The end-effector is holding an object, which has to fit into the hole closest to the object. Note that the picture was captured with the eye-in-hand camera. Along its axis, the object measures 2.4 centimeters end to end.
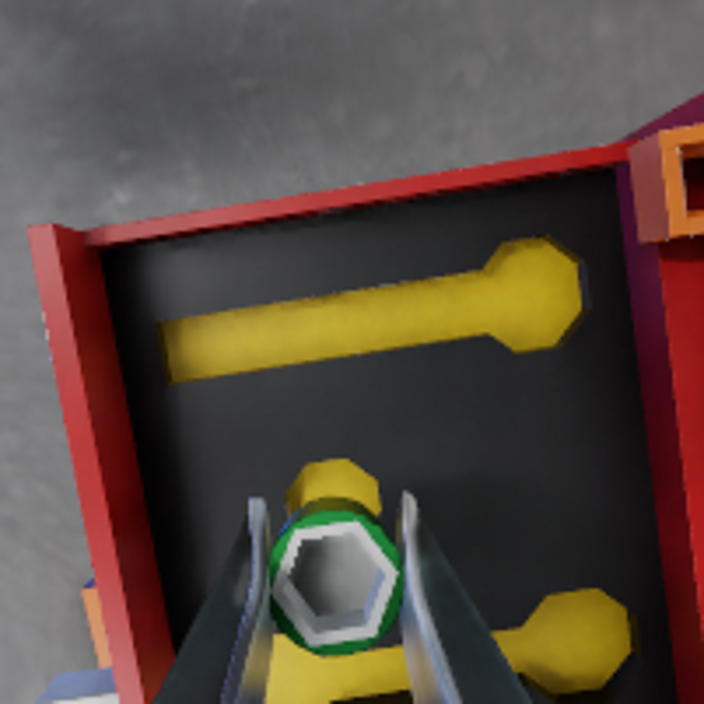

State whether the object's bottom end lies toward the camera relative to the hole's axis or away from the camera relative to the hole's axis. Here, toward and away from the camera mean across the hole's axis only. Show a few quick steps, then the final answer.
Leading end at [333, 553], hole at [333, 506]
Gap along the axis ≈ 37.6 mm
Pushed straight in, it lands at [333, 492]
Its miss has a component of 14.1 px toward the camera
Scale that way ≈ 3.79 px/mm
Offset = 14.1 / 3.79 = 3.7 mm
=> Toward

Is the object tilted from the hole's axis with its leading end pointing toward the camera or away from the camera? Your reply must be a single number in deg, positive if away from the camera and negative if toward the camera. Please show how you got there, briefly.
If it were straight, the object would be seen about 23° from end-on
It's seen about 10° from end-on
Its tail end leans 23 - 10 = 13° toward the camera, so its leading end points away from the camera
=> 13
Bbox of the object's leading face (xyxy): [277, 495, 389, 612]
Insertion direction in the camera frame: [0.00, -0.08, 1.00]
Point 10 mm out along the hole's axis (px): [333, 520]
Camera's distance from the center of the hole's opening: 16.0 cm
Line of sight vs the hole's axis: 19 deg
